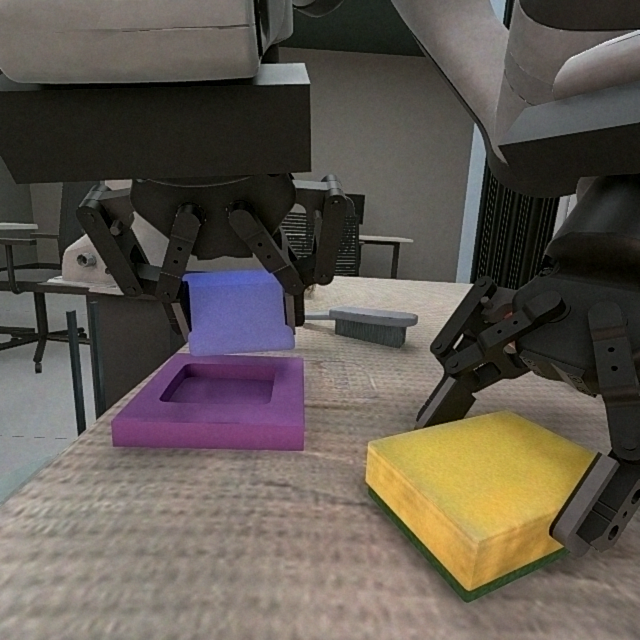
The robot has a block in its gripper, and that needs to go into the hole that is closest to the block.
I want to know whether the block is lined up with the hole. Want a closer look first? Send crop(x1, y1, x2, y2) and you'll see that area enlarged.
crop(80, 200, 390, 510)
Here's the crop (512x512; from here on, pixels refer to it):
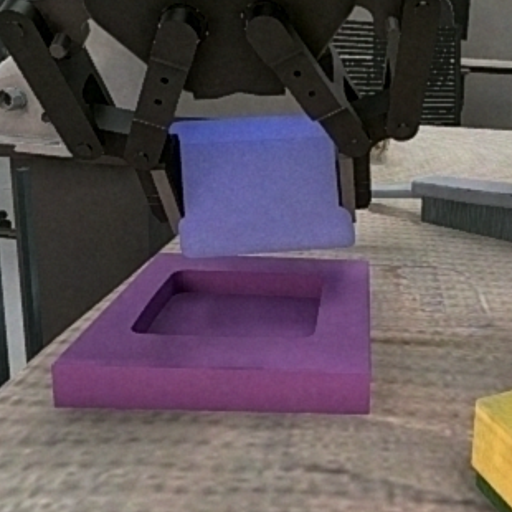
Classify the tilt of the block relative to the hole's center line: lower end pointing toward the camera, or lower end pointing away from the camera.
Toward
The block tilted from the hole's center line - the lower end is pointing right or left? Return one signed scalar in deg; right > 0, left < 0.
3
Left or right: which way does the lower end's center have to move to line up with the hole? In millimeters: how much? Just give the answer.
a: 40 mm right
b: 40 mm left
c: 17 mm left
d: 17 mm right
c
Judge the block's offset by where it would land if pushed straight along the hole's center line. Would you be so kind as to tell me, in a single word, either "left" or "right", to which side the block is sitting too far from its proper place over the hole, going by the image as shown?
right
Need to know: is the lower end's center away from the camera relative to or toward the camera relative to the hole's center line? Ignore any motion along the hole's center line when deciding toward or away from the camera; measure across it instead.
Away
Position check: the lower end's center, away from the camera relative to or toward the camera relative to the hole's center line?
Away
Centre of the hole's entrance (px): [236, 300]
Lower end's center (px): [276, 252]
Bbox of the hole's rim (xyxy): [121, 268, 324, 339]
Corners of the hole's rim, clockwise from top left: [175, 268], [324, 274], [313, 339], [121, 333]
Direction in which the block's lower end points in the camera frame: [0.07, 1.00, -0.07]
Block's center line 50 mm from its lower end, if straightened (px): [278, 142]
